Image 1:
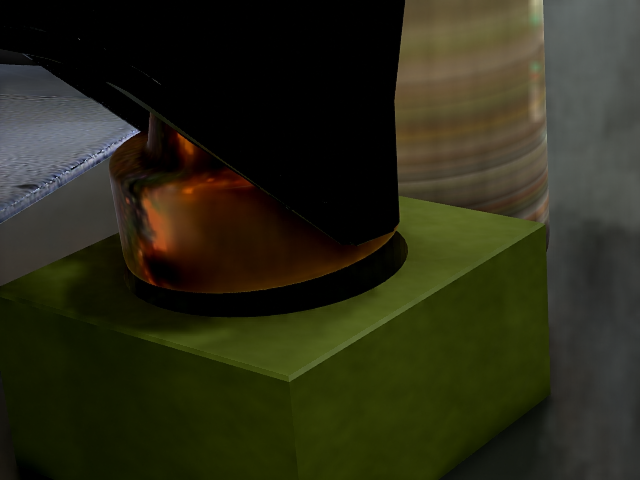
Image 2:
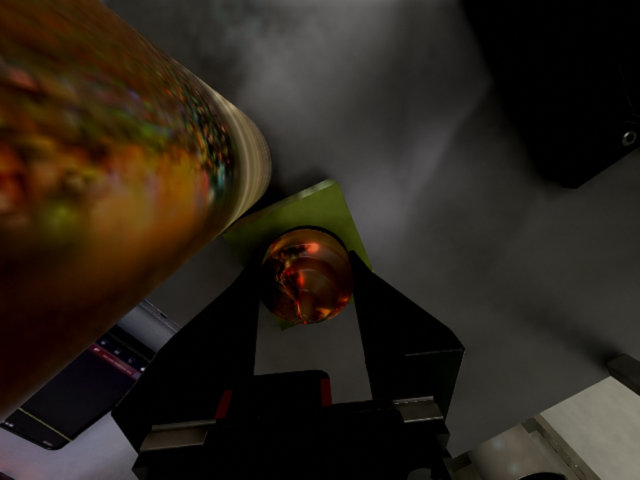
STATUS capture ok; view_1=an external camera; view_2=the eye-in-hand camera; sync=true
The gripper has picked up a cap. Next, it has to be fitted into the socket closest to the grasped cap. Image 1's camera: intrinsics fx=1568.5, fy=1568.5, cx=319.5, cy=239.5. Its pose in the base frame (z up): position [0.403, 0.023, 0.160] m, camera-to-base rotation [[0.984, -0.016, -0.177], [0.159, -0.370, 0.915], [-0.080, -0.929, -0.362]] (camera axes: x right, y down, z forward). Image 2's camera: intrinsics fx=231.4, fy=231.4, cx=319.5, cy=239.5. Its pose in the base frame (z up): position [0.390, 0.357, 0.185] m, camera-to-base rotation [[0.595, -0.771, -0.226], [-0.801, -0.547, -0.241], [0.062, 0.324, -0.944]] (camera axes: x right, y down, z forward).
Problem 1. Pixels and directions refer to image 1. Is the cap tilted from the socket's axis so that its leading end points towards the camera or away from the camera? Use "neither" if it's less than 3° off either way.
neither

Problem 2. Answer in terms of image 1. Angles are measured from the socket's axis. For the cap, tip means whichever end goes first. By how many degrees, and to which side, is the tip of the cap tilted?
3° to the right

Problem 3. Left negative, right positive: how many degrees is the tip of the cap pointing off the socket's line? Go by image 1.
3°

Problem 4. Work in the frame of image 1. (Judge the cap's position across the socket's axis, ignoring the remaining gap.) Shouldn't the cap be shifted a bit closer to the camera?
Yes

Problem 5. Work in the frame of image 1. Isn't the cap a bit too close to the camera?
No

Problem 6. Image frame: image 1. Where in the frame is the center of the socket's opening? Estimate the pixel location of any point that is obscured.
[265, 258]

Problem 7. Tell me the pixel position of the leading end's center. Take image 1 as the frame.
[262, 235]

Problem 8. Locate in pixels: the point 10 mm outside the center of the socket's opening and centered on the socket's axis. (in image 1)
[261, 212]

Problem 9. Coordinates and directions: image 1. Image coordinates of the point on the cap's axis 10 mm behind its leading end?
[255, 190]

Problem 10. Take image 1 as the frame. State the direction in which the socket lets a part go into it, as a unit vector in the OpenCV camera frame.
[0.08, 0.93, 0.36]

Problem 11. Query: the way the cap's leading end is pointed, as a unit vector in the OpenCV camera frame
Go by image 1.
[0.14, 0.92, 0.37]

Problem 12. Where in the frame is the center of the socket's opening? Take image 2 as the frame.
[308, 266]

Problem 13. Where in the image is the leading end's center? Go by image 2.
[306, 269]

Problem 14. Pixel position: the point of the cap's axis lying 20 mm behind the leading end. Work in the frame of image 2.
[306, 286]

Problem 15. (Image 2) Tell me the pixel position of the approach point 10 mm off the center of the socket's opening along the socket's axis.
[308, 273]

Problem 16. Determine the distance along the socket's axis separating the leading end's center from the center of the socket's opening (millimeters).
4.5

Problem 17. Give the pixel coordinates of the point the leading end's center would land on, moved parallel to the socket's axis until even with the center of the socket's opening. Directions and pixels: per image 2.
[306, 266]

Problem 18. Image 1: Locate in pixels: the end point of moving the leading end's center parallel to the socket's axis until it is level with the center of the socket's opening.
[264, 256]

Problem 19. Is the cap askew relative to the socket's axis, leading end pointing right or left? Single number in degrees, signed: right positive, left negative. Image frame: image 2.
1
